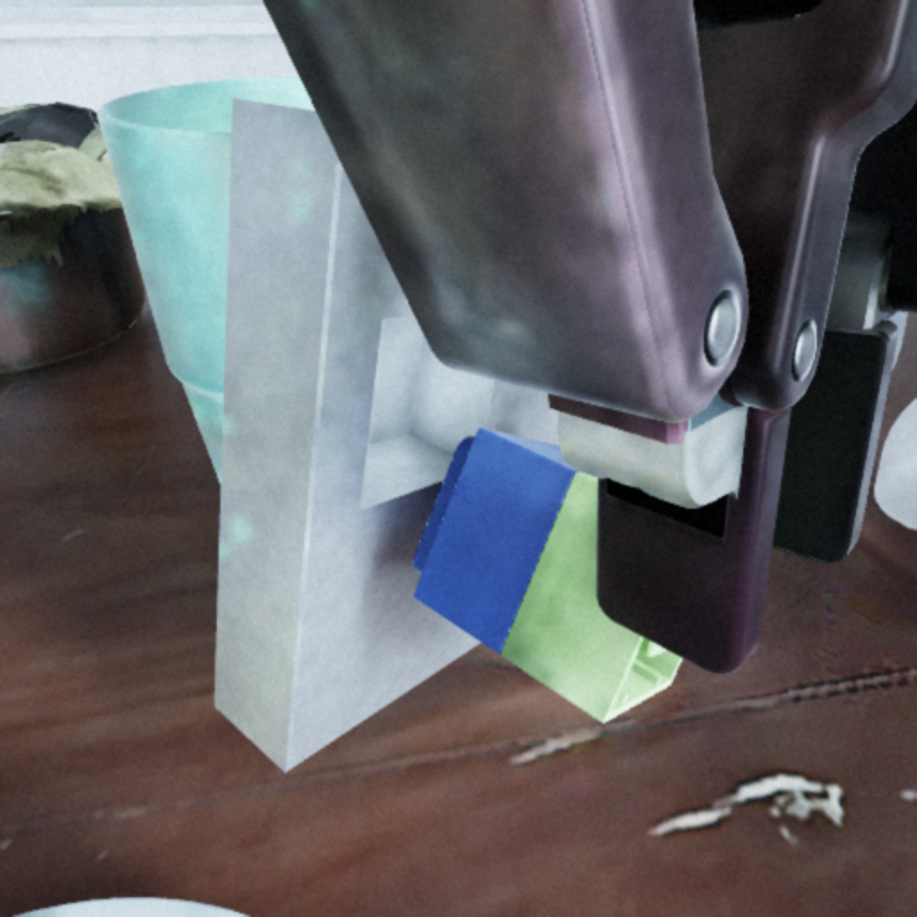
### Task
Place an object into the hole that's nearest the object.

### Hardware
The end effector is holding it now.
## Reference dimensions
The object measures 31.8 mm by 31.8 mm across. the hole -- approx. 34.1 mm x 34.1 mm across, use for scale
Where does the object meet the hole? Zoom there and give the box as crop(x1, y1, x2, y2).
crop(240, 230, 760, 750)
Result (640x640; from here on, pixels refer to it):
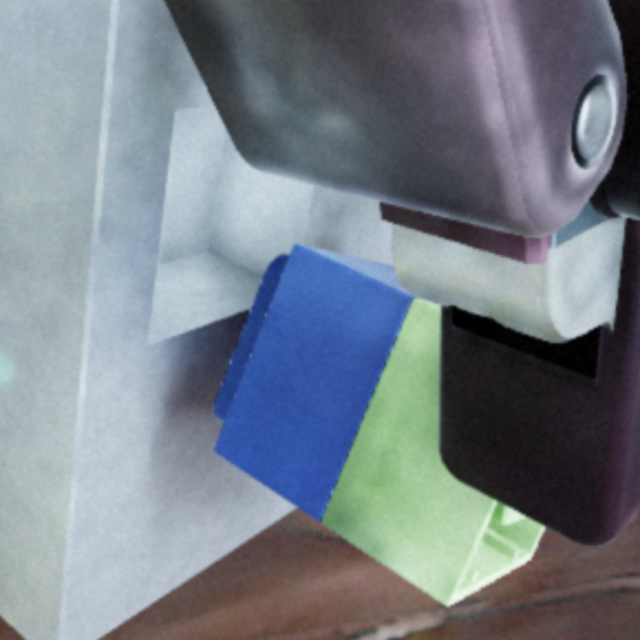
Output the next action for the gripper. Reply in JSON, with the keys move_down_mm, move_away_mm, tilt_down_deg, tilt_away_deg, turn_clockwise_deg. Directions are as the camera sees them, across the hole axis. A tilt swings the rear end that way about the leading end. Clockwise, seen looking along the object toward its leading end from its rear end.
{"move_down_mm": -14.3, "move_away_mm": -12.8, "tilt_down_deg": -1, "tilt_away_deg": 0, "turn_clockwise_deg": -18}
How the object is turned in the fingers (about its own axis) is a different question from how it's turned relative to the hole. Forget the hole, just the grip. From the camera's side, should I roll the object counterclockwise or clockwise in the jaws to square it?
counterclockwise
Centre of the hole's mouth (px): [243, 214]
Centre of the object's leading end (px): [287, 339]
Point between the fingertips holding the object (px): [610, 437]
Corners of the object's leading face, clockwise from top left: [271, 250], [359, 268], [301, 412], [205, 419]
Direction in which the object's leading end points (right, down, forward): [-0.75, -0.38, 0.54]
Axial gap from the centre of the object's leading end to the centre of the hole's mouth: 8.6 mm
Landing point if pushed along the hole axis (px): [246, 317]
